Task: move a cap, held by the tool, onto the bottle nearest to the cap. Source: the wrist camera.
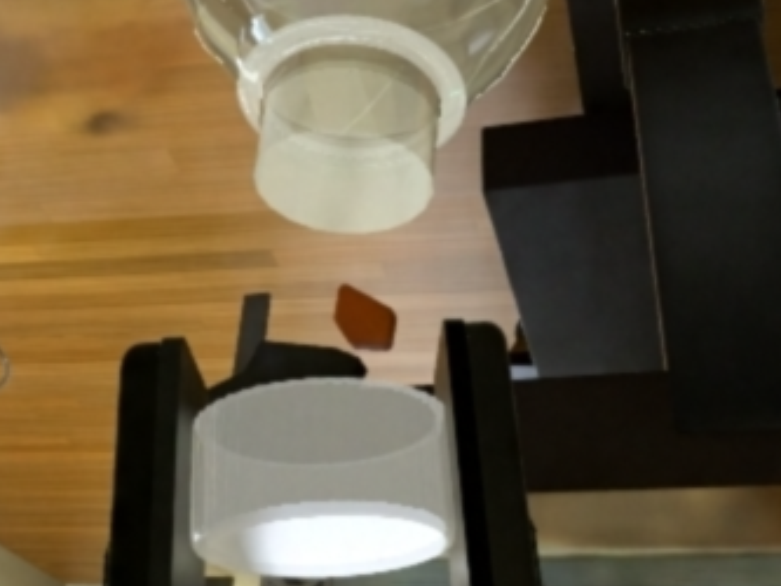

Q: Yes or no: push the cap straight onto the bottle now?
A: No. Swing the cap's back end 7° left, pivoting on its leading end. Shift the cap 1.8 mm to the far side. Then guide it straight on.
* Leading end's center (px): (322, 427)
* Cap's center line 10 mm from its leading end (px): (325, 516)
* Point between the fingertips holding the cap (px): (319, 356)
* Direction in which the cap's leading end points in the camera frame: [-0.05, -0.86, 0.52]
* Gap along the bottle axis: 34.7 mm
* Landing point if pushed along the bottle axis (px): (345, 177)
